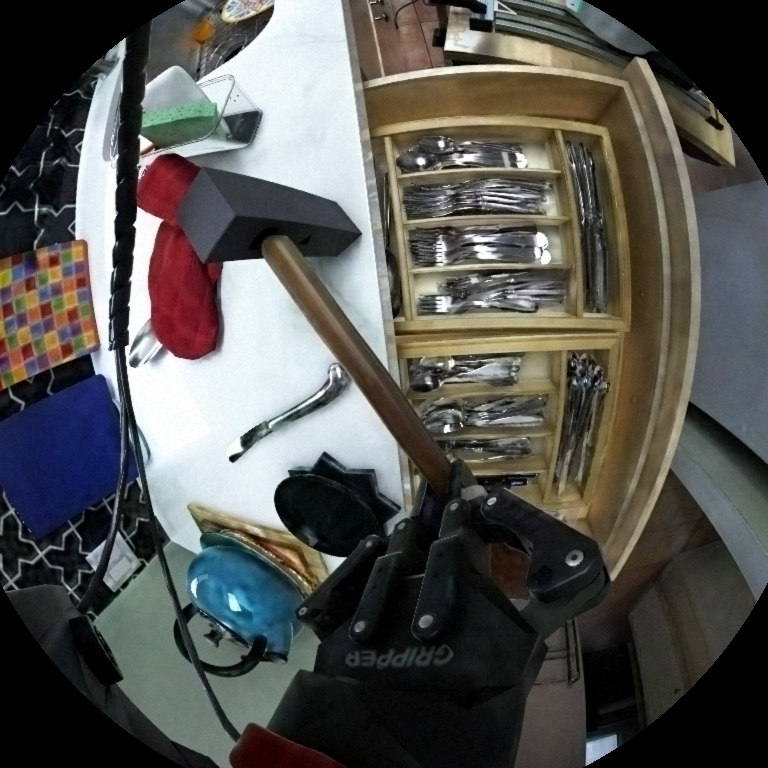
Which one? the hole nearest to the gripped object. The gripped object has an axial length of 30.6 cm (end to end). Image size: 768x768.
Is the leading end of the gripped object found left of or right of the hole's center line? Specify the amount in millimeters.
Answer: right, 3 mm

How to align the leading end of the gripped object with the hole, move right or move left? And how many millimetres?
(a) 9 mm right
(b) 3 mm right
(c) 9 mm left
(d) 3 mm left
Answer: d

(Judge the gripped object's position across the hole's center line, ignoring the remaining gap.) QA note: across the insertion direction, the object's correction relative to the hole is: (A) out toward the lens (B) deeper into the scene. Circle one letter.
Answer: A

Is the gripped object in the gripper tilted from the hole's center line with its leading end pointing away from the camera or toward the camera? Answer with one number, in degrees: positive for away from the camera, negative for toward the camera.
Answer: -1.4

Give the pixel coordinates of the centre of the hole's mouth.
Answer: (263, 239)

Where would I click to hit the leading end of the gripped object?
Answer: (271, 240)

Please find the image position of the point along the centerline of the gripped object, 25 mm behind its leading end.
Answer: (296, 276)

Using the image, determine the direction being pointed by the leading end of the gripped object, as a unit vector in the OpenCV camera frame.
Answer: [-0.58, -0.80, -0.16]

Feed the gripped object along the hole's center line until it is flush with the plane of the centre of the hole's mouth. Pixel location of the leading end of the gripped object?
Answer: (268, 237)
